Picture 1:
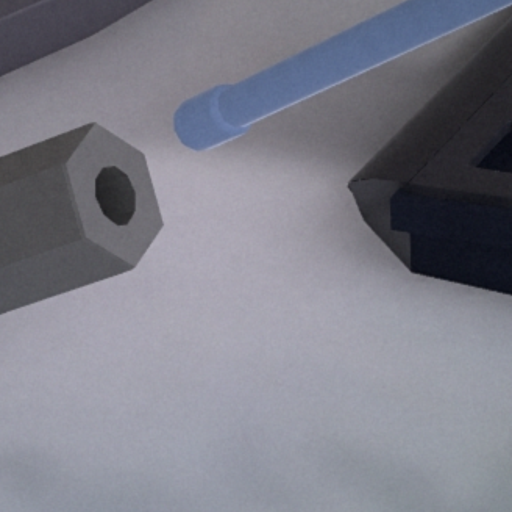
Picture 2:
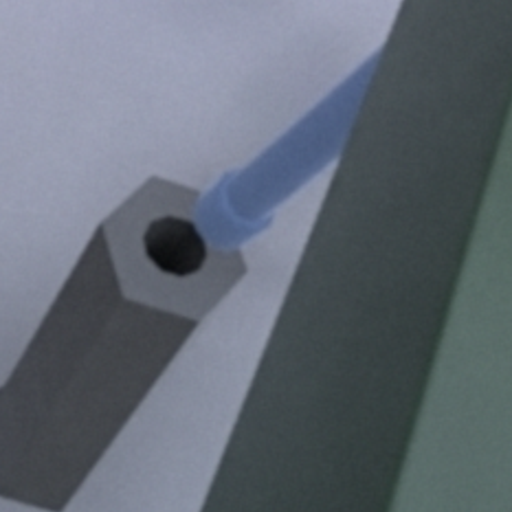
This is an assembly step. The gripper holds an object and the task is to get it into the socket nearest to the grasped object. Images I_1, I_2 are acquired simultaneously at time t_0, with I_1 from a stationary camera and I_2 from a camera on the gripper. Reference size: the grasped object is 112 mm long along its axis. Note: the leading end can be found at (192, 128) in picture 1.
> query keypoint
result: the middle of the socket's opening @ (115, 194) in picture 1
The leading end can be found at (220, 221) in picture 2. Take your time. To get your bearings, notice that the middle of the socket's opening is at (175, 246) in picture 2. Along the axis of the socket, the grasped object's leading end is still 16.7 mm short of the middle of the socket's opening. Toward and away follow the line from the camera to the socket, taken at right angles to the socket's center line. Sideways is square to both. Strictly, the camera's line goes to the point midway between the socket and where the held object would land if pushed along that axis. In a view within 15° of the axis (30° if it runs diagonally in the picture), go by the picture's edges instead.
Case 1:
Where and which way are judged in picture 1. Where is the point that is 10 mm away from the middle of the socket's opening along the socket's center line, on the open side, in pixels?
(176, 172)

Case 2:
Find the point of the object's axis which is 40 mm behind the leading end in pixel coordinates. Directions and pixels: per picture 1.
(422, 8)

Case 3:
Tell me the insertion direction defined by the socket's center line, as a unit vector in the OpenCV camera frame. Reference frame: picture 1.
[-0.77, 0.26, 0.58]

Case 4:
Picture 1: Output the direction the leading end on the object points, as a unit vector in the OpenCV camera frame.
[-0.66, 0.32, 0.68]

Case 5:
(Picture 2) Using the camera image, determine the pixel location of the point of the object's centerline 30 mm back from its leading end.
(336, 123)

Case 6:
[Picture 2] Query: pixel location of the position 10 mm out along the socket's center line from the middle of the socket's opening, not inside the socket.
(201, 205)

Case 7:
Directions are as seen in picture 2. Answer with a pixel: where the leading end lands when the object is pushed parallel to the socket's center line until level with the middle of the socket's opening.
(174, 289)

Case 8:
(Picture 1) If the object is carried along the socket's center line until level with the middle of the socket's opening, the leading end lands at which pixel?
(89, 165)

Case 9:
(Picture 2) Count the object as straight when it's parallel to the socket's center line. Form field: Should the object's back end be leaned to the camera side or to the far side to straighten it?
The back end should be leaned 6° to the far side.

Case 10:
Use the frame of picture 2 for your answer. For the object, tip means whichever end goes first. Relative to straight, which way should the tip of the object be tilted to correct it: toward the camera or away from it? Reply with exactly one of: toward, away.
toward

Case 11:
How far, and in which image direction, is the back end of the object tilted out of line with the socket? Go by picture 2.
7° to the right

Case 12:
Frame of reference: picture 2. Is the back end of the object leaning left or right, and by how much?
Right, 7°

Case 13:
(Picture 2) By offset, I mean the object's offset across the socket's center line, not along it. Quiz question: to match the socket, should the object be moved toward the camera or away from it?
Away from it

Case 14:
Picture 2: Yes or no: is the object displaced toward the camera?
Yes

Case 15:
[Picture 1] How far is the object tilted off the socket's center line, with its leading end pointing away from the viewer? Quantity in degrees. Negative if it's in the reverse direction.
8

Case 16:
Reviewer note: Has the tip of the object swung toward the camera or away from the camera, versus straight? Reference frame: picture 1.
The tip has swung 8° away from the camera.

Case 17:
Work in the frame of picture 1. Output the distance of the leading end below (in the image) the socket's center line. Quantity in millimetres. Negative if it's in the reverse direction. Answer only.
-5

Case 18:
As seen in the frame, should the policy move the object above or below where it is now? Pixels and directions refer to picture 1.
Below
